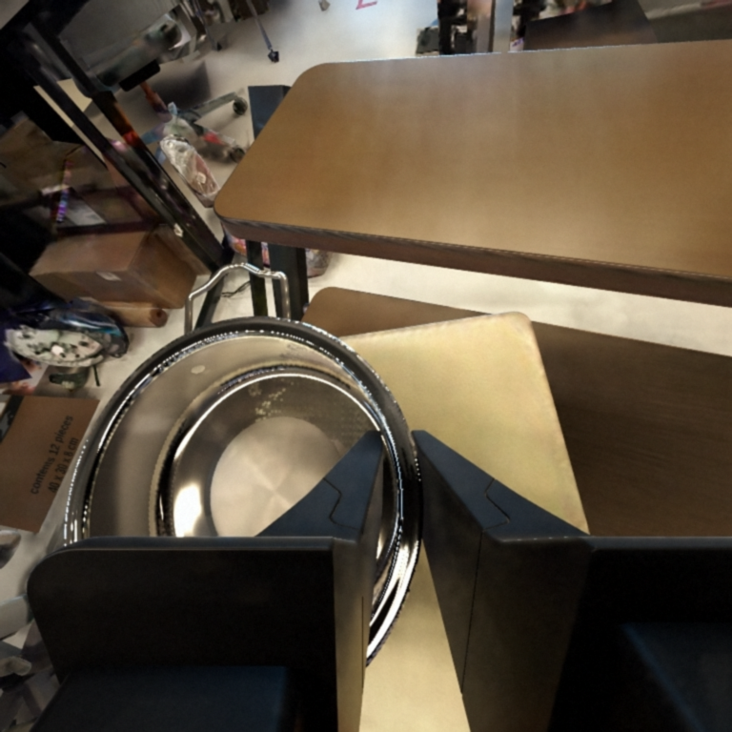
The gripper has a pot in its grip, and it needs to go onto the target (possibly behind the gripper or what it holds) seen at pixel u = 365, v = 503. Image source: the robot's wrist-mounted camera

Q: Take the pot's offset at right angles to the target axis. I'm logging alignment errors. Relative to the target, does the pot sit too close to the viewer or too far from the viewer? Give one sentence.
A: It sits too far from the viewer.
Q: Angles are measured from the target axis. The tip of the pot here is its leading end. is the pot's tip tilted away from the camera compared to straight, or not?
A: yes
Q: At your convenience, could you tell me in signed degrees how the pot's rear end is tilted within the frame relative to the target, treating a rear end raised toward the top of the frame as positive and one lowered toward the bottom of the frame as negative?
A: -9°
